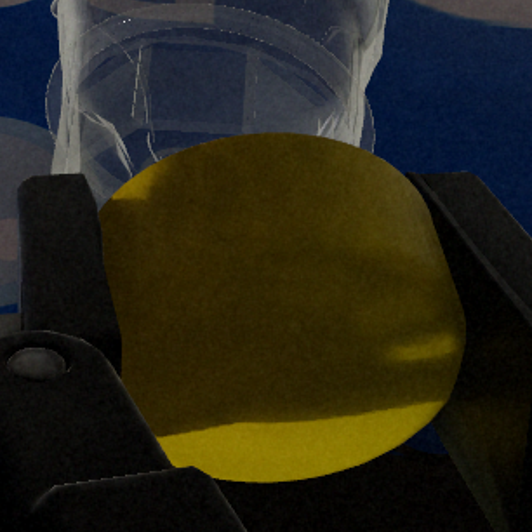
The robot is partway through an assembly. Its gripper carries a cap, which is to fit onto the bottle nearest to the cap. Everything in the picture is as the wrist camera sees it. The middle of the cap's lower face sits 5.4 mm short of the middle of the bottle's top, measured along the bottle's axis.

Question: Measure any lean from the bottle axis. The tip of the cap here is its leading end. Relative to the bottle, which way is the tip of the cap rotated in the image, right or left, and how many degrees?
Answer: Left, 11 degrees
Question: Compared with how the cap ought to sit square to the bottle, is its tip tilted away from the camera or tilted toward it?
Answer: Away from the camera
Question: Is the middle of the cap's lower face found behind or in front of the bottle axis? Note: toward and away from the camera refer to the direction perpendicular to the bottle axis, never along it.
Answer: in front
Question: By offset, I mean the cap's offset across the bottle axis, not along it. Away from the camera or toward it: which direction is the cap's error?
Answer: Toward the camera.
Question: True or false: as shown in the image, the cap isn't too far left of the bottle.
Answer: True
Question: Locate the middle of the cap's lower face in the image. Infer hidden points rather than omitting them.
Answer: (255, 259)
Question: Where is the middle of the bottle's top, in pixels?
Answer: (189, 220)
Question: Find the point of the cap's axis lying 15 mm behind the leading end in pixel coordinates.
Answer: (281, 376)
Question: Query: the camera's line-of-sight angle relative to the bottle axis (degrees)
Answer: 48°
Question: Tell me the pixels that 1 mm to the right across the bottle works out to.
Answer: 9.8
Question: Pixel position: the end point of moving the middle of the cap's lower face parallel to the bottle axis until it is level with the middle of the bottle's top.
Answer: (257, 219)
